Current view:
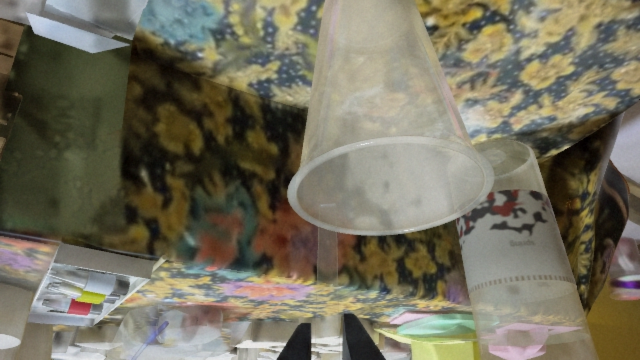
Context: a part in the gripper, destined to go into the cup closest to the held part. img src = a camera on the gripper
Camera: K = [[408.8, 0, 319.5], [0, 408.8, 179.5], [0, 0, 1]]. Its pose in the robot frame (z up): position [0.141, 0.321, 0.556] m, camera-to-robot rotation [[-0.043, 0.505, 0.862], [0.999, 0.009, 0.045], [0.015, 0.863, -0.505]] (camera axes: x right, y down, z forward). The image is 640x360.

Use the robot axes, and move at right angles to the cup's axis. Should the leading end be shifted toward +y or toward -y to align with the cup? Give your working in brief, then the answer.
Move to the right ≈ 24.8 mm, along [-0.15, 0.99, 0.00]
Move away from the viewer ≈ 2.0 mm, along [0.99, 0.15, 0.00]
y: 24.8 × 0.99 + 2.0 × 0.15 = 24.9 mm
So: +y
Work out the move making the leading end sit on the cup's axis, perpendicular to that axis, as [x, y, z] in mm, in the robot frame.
[-1.9, 24.8, 0.0]
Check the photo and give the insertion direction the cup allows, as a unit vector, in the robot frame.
[0.00, 0.00, -1.00]
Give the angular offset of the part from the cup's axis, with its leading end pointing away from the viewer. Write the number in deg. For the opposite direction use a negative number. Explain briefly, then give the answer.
If it were straight, the part would be seen about 63° from end-on
It's seen about 38° from end-on
Its rear end leans 63 - 38 = 25° toward the viewer, so its leading end points away from the viewer
So: 25
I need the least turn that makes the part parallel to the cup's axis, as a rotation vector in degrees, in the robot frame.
[-3, 25, 0]
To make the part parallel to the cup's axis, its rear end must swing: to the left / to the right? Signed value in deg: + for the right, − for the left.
-1
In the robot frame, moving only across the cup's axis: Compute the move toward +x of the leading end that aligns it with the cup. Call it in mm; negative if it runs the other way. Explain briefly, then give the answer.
Move to the right ≈ 24.8 mm, along [-0.15, 0.99, 0.00]
Move away from the viewer ≈ 2.0 mm, along [0.99, 0.15, 0.00]
x: 24.8 × -0.15 + 2.0 × 0.99 = -1.7 mm
So: -1.7
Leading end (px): (327, 204)
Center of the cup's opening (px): (387, 197)
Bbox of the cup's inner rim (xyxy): [296, 144, 483, 233]
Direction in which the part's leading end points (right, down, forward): [0.02, -0.57, 0.82]
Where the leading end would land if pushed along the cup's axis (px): (327, 199)
